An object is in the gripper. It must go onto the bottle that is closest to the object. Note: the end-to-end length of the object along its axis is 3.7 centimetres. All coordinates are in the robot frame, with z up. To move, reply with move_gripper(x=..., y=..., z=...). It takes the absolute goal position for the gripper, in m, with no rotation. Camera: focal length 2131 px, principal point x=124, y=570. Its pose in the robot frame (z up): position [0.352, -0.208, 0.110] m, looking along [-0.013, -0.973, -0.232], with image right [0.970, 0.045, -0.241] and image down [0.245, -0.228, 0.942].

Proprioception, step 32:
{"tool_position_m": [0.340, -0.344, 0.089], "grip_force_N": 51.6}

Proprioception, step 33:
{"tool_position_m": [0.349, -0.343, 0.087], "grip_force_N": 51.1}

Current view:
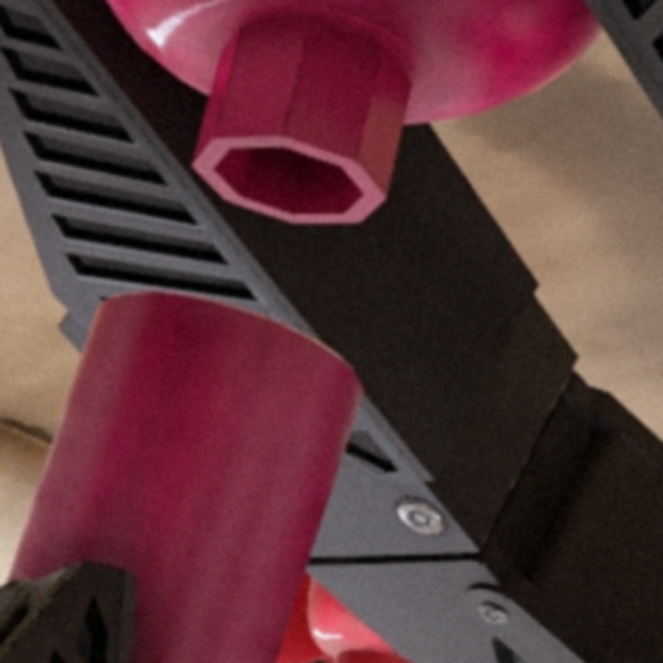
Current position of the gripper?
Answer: [0.349, -0.343, 0.087]

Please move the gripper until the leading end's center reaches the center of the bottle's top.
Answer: move_gripper(x=0.350, y=-0.349, z=0.072)

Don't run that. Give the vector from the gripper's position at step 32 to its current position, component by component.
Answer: [0.009, 0.001, -0.002]

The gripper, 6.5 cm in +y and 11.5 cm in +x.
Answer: move_gripper(x=0.464, y=-0.278, z=0.087)
